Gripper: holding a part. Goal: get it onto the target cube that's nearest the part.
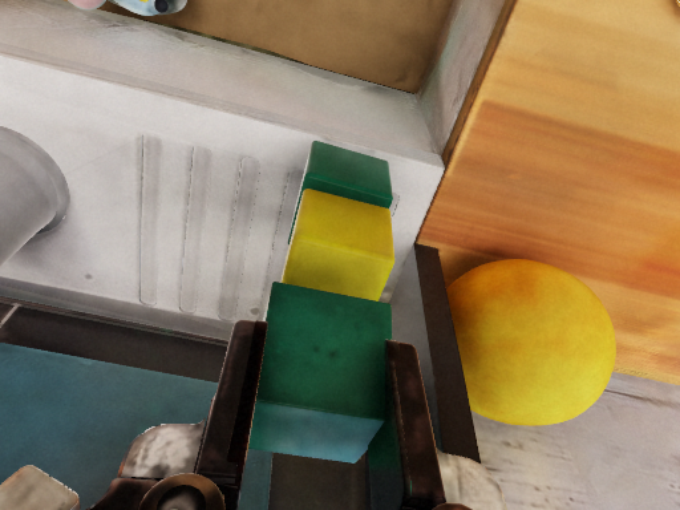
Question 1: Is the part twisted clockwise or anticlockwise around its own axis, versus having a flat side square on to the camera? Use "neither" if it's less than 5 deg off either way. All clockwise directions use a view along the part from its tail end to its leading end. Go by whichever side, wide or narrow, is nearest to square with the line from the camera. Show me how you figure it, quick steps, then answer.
Across its leading end, its midline runs from x=264, y=313 to x=374, y=332
Square to the camera, that would run from x=264, y=318 to x=376, y=327
So it's rolled about 10° clockwise
Final answer: clockwise
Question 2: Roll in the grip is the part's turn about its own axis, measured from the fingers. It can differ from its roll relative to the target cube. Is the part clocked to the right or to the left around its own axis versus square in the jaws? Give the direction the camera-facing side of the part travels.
right
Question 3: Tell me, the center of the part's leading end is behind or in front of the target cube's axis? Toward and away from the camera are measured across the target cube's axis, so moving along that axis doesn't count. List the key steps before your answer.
Leading end at x=320, y=323, target cube at x=331, y=290
Gap along the axis ≈ 16.1 mm
Pushed straight on, it lands at x=324, y=283
Its miss has a component of 6.1 px toward the viewer
Scale that way ≈ 2.65 px/mm
Offset = 6.1 / 2.65 = 2.3 mm
Final answer: in front
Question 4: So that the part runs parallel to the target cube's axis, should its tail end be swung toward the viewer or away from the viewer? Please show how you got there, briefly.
If it were straight, the part would be seen about 45° from end-on
It's seen about 58° from end-on
Its tail end leans 58 - 45 = 13° away from the viewer, so its leading end points toward the viewer
Final answer: toward
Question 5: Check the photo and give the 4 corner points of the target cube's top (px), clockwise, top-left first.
x=293, y=238, x=395, y=262, x=365, y=334, x=273, y=315
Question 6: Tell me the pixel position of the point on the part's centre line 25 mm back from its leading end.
x=311, y=417
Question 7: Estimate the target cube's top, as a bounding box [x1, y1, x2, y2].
[273, 238, 395, 334]
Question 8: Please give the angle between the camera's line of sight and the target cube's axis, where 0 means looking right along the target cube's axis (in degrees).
41 deg
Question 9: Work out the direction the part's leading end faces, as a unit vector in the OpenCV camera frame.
[0.05, -0.76, 0.65]
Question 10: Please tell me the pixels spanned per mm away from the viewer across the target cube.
2.6
